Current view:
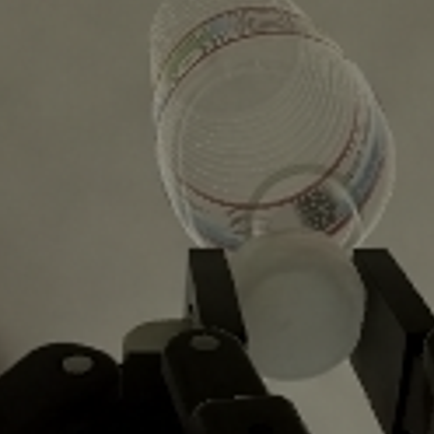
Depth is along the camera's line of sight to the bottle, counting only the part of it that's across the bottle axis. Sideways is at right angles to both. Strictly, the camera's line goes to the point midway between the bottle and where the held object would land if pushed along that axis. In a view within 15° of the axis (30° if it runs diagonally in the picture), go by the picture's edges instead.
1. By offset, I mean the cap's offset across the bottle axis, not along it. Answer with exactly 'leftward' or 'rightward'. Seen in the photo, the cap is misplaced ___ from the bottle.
leftward
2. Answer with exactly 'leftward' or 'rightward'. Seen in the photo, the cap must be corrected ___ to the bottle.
rightward
